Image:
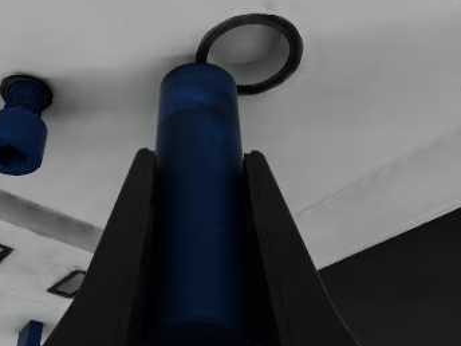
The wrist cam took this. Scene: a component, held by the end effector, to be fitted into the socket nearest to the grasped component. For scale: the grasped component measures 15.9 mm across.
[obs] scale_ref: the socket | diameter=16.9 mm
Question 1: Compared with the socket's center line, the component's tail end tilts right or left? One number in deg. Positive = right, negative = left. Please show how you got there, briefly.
Leading end at (197, 89)
30 mm back along its center line: (198, 215)
If it were straight, that would be at (209, 216)
The difference has a component of 10.2 px left
At about 6.11 px/mm, that's 10.2 / 6.11 = 1.7 mm
Its tail end leans asin(1.7 / 30) = 3° that way, so its leading end points right
Answer: -3
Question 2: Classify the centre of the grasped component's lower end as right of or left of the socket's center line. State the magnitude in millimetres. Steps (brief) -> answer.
Leading end at (197, 89), socket at (248, 57)
Gap along the axis ≈ 4.5 mm
Pushed straight in, it lands at (196, 75)
Its miss has a component of 53.7 px left
Scale that way ≈ 4.79 px/mm
Offset = 53.7 / 4.79 = 11.2 mm
Answer: 11.2 mm left
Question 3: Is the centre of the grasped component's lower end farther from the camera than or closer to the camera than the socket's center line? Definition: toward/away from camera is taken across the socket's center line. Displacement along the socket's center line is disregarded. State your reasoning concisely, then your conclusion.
Leading end at (197, 89), socket at (248, 57)
Gap along the axis ≈ 4.5 mm
Pushed straight in, it lands at (196, 75)
Its miss has a component of 9.6 px farther from the camera
Scale that way ≈ 3.53 px/mm
Offset = 9.6 / 3.53 = 2.7 mm
Answer: farther
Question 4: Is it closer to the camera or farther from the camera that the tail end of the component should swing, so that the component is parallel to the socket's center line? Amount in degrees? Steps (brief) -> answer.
Leading end at (197, 89)
30 mm back along its center line: (198, 215)
If it were straight, that would be at (209, 216)
The difference has a component of 1.8 px closer to the camera
At about 3.32 px/mm, that's 1.8 / 3.32 = 0.5 mm
Its tail end leans asin(0.5 / 30) = 1° that way, so its leading end points farther from the camera
Answer: 1° farther
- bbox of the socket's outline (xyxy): [207, 24, 290, 87]
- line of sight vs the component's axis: 43°
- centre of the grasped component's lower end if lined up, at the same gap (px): (251, 72)
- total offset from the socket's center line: 11.5 mm
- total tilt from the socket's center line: 3°
